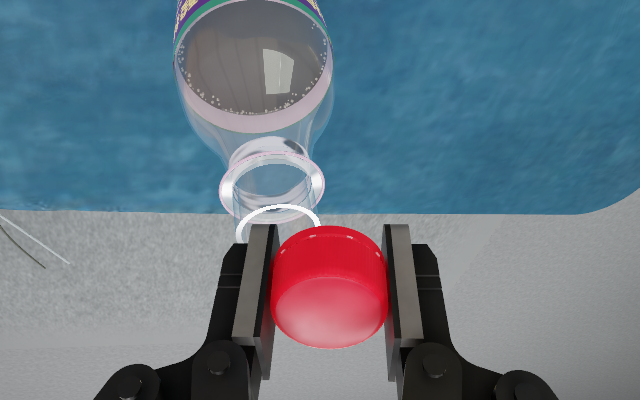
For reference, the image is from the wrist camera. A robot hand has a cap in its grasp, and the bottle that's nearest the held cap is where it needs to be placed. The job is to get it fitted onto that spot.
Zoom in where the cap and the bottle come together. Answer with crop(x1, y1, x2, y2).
crop(140, 80, 460, 400)
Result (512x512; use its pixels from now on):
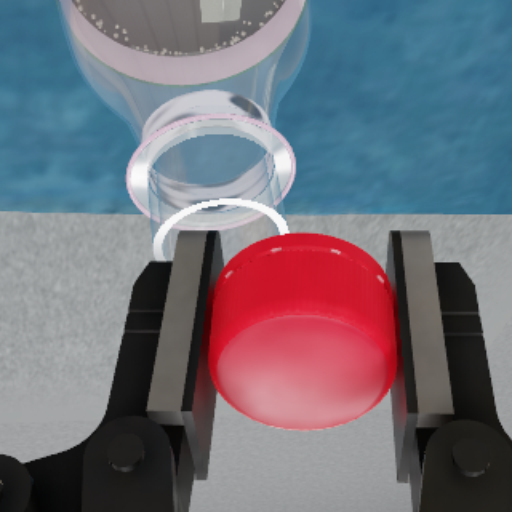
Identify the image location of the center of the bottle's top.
(221, 243)
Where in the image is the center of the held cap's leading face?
(303, 300)
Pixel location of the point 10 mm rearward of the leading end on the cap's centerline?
(302, 343)
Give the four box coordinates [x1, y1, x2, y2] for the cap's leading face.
[214, 232, 391, 360]
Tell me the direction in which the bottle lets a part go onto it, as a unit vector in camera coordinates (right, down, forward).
[-0.16, -0.74, 0.65]
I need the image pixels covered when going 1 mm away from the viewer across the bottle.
3.4
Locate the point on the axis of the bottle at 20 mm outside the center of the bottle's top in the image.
(234, 337)
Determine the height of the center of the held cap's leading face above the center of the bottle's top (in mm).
14.4
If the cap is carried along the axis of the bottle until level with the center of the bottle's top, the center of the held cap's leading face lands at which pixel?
(289, 235)
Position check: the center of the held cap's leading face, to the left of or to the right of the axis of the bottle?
right
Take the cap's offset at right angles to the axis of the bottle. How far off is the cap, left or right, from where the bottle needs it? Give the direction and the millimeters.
12.5 mm right
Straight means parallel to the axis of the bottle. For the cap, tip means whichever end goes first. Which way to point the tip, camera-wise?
Toward the camera.
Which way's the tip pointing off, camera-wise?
Away from the camera.
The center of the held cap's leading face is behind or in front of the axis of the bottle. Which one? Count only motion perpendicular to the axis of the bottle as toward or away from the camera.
behind
